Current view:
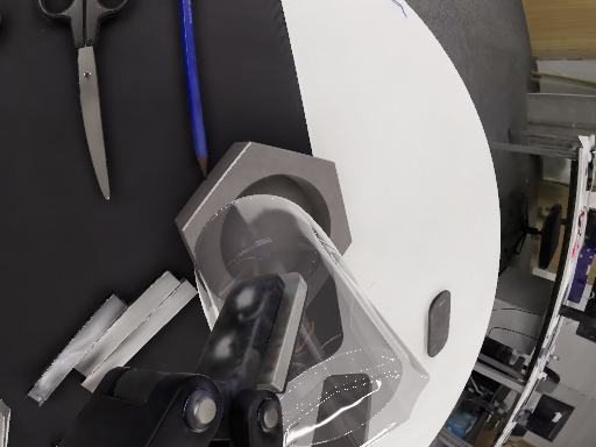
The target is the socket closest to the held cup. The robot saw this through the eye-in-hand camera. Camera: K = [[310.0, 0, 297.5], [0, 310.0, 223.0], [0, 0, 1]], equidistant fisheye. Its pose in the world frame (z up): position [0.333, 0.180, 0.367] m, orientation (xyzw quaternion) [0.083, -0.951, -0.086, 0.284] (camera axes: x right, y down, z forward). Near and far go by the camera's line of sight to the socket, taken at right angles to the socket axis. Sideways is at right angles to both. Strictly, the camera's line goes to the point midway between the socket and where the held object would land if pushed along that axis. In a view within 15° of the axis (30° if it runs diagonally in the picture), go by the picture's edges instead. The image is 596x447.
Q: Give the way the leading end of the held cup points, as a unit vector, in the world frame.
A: [-0.18, -0.17, -0.97]
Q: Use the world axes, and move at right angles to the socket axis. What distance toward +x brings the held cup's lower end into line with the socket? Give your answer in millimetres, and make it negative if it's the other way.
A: -18.2
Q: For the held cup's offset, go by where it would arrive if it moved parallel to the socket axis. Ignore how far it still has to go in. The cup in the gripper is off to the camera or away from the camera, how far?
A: To the camera, 12.2 mm.
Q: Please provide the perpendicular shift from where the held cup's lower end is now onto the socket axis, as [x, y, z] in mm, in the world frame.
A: [-18.2, -11.4, 0.0]
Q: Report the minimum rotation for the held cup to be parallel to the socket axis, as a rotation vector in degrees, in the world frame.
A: [10, -10, 0]
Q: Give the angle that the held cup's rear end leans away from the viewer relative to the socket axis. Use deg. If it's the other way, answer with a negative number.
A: -6
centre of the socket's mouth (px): x=280, y=237
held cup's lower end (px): x=258, y=256
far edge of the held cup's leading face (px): x=304, y=284
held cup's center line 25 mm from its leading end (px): x=268, y=277
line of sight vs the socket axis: 33°
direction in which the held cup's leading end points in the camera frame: [-0.33, -0.35, 0.88]
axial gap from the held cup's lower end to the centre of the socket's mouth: 9.6 mm
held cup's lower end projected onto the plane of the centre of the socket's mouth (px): x=252, y=252
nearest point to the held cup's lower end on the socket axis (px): x=287, y=241
